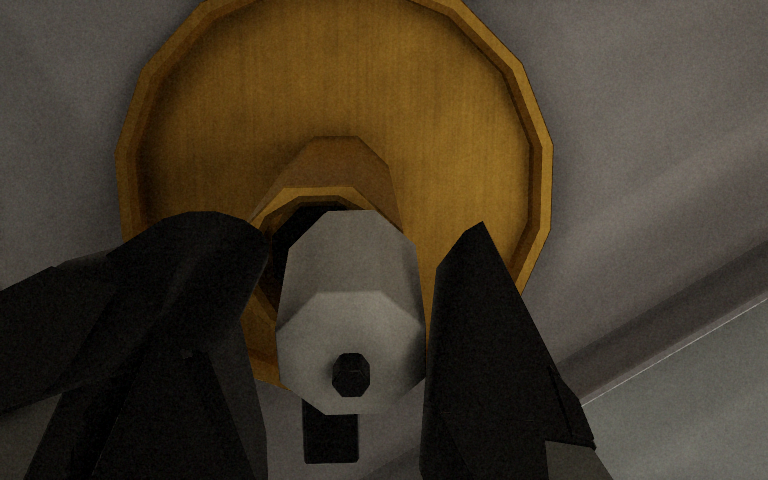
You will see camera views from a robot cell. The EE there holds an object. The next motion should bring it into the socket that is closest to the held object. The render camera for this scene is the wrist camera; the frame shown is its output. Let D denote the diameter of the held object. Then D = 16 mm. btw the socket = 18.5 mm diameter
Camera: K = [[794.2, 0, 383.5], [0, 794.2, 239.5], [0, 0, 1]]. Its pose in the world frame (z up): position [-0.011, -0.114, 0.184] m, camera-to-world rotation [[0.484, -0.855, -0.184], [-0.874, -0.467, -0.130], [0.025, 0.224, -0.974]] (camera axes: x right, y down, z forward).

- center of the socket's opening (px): (321,267)
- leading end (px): (353,258)
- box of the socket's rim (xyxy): [251, 199, 389, 332]
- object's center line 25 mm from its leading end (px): (351,372)
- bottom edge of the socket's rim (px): (322,333)
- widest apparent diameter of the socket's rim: 139 px
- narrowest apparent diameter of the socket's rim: 133 px
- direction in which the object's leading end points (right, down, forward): [-0.02, -0.46, 0.89]
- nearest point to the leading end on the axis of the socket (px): (318,277)
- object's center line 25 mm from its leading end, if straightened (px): (350,319)
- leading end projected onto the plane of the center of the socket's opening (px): (354,248)
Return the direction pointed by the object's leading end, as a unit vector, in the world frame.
[0.21, 0.12, -0.97]
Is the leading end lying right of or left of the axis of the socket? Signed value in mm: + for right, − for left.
+4.6
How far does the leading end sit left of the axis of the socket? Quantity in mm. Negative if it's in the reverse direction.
-4.6
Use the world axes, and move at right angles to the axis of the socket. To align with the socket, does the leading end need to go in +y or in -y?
+y
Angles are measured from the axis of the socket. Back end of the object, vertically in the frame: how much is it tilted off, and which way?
14°, down
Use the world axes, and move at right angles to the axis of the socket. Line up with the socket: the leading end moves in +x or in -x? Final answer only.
-x
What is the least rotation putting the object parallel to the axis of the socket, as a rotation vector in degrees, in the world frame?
[-7, 12, 0]
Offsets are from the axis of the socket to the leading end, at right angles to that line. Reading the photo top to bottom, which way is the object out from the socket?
Toward the top
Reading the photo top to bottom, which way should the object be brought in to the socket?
Toward the bottom
